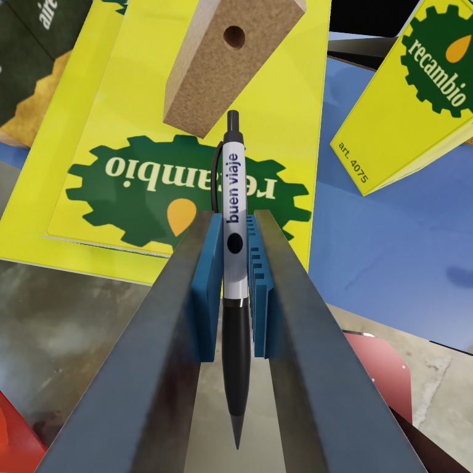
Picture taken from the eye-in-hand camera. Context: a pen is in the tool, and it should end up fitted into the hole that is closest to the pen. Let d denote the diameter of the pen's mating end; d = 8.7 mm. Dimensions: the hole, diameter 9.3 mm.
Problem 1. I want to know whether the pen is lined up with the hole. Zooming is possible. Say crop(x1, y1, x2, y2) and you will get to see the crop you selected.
crop(150, 0, 350, 200)
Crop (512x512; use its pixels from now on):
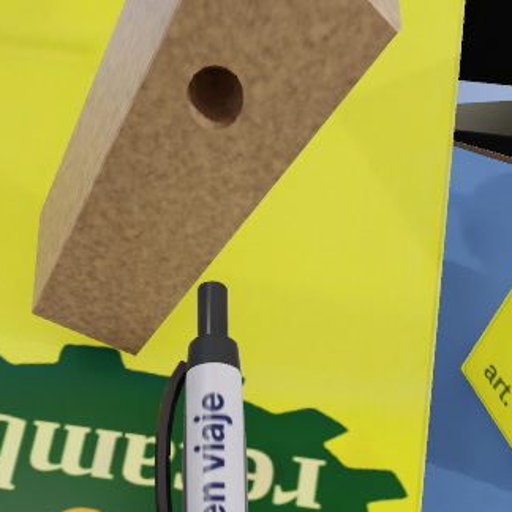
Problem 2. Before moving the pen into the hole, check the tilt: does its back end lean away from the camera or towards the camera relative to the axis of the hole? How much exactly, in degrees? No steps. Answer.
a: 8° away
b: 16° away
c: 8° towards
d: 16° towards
a
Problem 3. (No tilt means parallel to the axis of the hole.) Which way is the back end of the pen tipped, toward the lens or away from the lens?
Away from the lens
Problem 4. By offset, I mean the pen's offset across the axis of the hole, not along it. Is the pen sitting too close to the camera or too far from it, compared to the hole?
Too far
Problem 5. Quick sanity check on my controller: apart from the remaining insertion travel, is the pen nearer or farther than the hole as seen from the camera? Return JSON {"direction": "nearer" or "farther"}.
{"direction": "farther"}
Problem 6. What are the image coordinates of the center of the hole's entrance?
(215, 99)
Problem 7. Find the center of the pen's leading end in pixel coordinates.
(212, 291)
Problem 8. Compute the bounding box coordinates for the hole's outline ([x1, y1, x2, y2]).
[186, 65, 243, 129]
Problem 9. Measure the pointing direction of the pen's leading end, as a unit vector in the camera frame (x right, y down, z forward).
[-0.01, -1.00, 0.08]
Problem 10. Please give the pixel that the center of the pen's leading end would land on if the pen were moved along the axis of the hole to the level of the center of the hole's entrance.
(212, 154)
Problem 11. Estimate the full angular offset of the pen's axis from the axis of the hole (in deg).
8°
